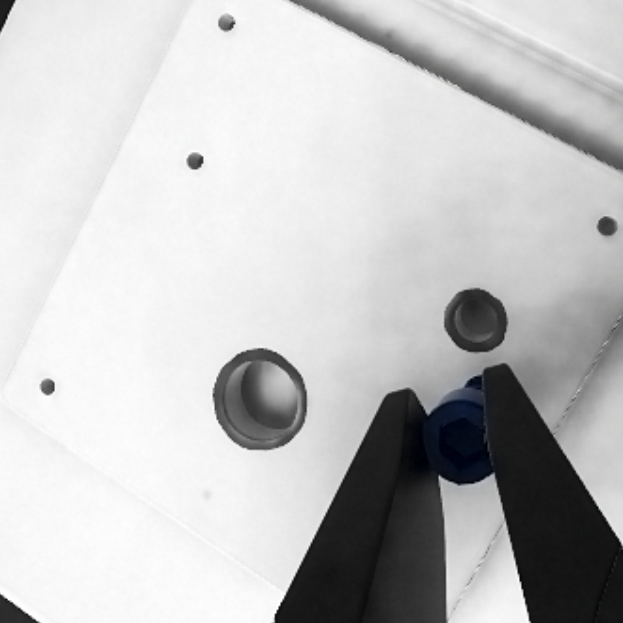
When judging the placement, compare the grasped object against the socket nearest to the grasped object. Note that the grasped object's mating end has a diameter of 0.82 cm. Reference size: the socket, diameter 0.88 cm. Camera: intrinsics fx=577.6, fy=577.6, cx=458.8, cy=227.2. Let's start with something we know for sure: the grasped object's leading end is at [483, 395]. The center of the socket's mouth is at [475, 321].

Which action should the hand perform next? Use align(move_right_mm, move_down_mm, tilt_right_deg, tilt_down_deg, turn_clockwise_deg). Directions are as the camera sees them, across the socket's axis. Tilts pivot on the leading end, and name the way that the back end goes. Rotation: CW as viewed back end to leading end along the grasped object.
align(-1.6, -14.6, 0, 2, 0)
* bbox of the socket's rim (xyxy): [453, 298, 497, 343]
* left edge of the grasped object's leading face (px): [462, 394]
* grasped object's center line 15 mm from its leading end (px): [473, 416]
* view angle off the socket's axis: 11°
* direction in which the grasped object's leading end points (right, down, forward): [0.15, 0.03, 0.99]

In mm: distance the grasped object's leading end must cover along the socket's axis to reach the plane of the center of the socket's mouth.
Unclear from nearly end-on: about 0 to 6 mm. A side view would settle it.
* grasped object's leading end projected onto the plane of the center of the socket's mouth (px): [483, 394]
